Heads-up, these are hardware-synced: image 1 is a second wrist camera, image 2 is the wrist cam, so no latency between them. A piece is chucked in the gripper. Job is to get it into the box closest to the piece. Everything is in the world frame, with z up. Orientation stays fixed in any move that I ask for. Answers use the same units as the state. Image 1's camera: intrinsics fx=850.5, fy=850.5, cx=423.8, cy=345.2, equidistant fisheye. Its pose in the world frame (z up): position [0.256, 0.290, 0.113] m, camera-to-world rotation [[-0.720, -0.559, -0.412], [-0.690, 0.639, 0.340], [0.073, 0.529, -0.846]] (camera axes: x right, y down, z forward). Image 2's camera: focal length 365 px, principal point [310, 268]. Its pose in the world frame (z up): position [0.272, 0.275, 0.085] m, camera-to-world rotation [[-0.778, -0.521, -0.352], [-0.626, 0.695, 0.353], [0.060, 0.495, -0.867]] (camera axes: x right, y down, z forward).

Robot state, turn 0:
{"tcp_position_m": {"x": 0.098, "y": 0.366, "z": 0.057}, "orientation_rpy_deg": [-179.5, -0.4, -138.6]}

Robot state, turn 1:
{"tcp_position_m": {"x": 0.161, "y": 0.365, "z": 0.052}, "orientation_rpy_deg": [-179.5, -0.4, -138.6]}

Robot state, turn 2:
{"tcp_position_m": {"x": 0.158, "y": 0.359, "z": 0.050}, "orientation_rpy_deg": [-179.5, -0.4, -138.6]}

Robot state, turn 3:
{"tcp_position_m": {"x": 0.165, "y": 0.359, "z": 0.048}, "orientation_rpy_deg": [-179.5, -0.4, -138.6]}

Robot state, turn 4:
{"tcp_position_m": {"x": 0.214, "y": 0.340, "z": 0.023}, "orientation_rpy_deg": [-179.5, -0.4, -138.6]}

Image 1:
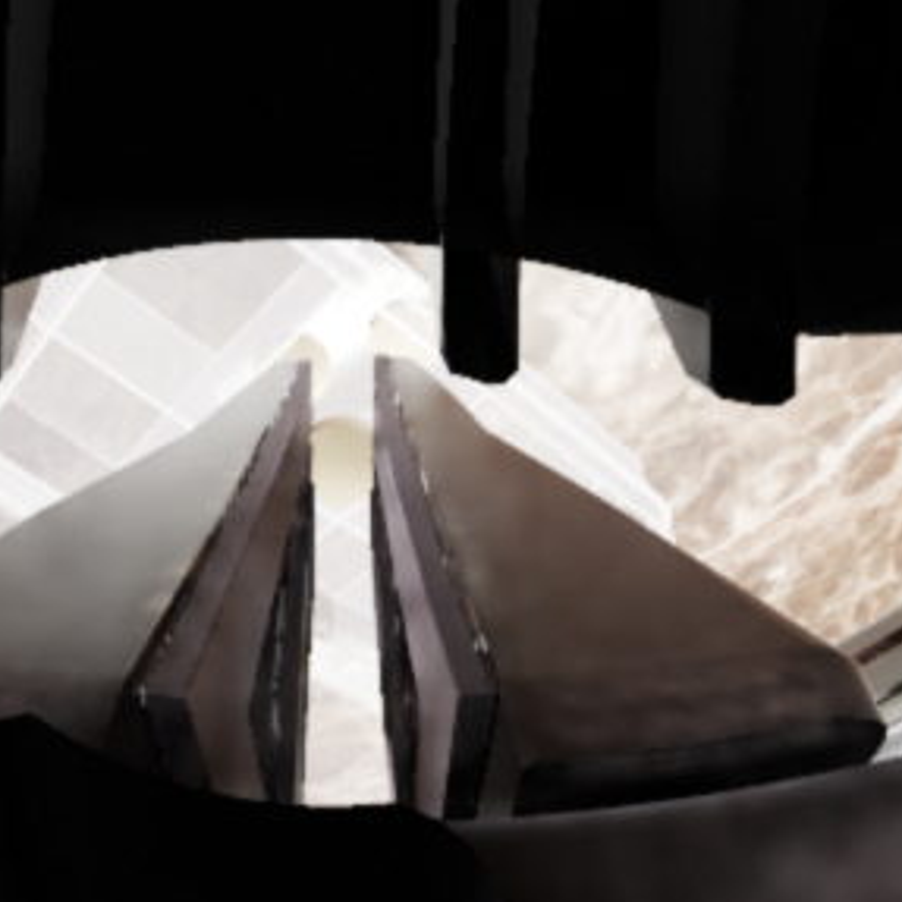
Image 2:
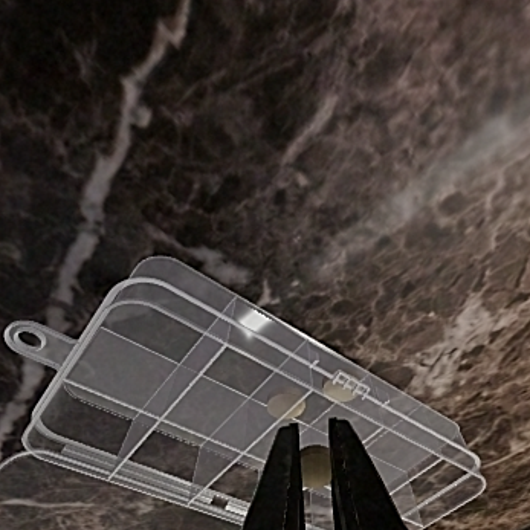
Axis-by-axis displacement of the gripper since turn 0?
{"x": 0.116, "y": -0.026, "z": -0.034}

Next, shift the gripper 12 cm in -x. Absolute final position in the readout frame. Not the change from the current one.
{"x": 0.094, "y": 0.340, "z": 0.023}
